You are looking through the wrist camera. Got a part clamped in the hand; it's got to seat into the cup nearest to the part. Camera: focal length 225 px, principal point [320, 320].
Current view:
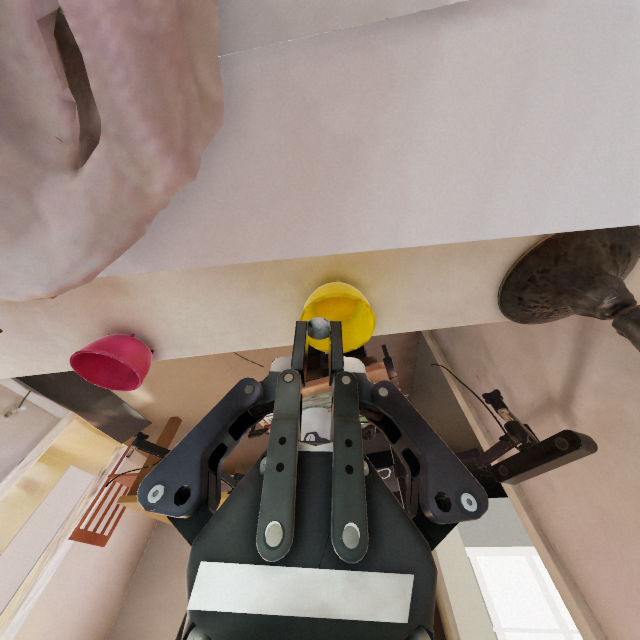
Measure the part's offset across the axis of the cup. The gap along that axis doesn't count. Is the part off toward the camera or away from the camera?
toward the camera
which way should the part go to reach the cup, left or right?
right
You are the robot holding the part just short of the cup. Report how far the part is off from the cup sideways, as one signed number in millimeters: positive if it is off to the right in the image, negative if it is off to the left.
-13 mm
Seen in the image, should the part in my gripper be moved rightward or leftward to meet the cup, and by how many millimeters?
Rightward, 13 mm
